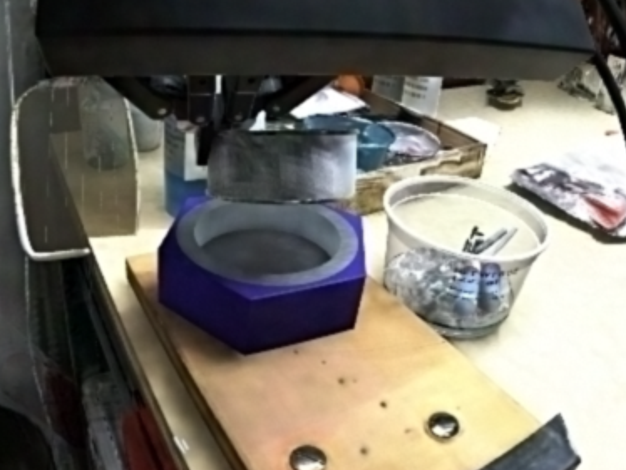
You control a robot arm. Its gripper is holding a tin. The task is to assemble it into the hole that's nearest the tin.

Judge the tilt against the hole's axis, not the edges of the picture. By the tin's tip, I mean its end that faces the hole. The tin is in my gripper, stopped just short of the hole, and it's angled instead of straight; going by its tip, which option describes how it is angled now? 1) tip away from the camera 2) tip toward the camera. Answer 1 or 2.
2
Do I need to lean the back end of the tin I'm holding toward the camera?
Yes.
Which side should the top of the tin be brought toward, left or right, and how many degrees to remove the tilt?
Right, 3.8°
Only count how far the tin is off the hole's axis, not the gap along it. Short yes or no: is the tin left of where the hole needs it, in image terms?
No
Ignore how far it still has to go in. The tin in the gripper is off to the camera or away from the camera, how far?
To the camera, 3.0 mm.
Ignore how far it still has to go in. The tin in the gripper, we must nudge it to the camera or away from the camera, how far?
Away from the camera, 3.0 mm.
